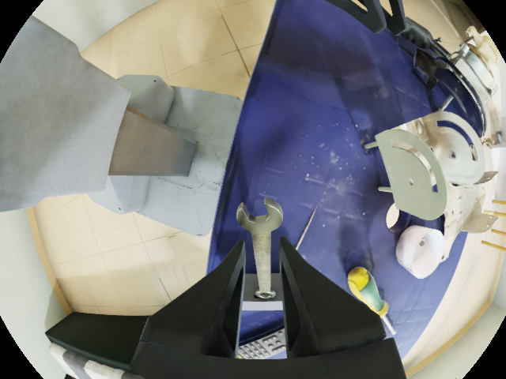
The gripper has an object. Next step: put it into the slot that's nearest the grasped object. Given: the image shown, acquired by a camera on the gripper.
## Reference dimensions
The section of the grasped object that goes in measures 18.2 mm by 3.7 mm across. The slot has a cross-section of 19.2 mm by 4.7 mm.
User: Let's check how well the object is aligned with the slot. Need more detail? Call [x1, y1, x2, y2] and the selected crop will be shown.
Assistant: [210, 220, 310, 320]
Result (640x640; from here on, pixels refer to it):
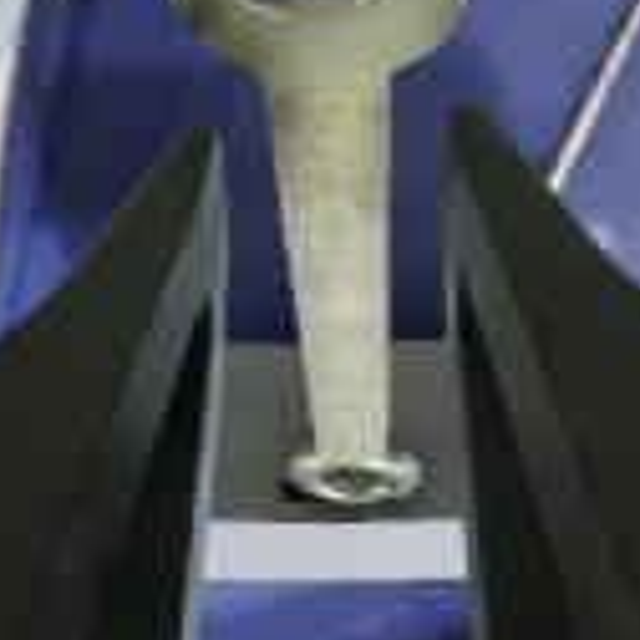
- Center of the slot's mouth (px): (342, 489)
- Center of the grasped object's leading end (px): (355, 493)
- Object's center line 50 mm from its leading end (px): (345, 350)
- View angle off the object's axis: 20 degrees
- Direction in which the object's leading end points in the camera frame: [0.08, 0.78, 0.62]
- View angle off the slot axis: 29 degrees
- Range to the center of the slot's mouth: 19.6 cm
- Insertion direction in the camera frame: [0.06, 0.87, 0.49]
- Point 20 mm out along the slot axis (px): (339, 421)
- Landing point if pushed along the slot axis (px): (355, 501)
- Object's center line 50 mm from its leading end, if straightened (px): (348, 291)
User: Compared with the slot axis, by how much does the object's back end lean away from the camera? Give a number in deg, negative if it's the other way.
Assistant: -10
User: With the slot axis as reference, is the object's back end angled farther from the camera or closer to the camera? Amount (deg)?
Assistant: Closer, 10 degrees
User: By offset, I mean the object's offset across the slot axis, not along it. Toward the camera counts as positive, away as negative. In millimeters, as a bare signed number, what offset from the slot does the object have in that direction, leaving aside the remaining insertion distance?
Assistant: 2
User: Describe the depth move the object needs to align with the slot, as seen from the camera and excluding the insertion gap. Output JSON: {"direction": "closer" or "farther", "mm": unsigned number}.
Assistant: {"direction": "farther", "mm": 2}
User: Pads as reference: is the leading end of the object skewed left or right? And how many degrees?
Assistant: Right, 2 degrees
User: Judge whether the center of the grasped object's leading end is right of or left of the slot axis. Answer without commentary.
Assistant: Right
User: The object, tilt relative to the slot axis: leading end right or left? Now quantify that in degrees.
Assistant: Right, 1 degree
